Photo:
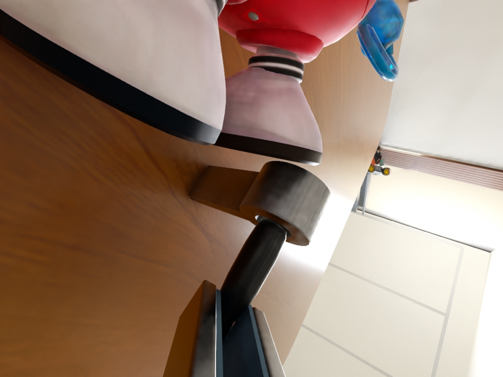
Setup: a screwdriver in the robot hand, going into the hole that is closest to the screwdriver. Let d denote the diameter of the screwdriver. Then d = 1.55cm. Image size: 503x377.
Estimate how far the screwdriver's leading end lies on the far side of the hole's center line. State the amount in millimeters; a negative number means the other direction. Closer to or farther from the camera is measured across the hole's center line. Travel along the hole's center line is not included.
-14
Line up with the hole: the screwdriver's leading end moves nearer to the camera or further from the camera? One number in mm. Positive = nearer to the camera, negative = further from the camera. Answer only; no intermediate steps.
-14
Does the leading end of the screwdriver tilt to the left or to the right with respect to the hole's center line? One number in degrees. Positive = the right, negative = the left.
1.7
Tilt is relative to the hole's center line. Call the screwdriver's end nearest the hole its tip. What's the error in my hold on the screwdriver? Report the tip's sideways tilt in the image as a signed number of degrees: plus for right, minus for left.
1.7°
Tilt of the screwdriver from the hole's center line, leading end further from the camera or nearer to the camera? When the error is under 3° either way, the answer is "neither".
Nearer
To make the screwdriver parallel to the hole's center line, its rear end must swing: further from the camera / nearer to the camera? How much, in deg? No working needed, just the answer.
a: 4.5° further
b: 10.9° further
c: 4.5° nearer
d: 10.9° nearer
d
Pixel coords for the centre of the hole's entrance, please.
(273, 226)
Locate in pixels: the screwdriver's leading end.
(276, 223)
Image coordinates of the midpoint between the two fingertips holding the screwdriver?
(222, 315)
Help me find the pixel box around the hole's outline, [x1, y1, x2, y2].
[255, 215, 291, 236]
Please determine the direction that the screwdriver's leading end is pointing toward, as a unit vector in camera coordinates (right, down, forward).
[0.50, -0.85, 0.15]
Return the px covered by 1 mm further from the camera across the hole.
0.5
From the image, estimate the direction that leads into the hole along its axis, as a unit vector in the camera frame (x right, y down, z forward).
[0.48, -0.81, 0.33]
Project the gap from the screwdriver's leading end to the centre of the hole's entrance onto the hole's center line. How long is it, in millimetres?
2 mm
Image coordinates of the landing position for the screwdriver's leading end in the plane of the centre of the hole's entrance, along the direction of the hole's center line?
(277, 220)
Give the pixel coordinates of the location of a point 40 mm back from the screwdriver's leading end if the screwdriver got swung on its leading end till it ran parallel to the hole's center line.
(230, 310)
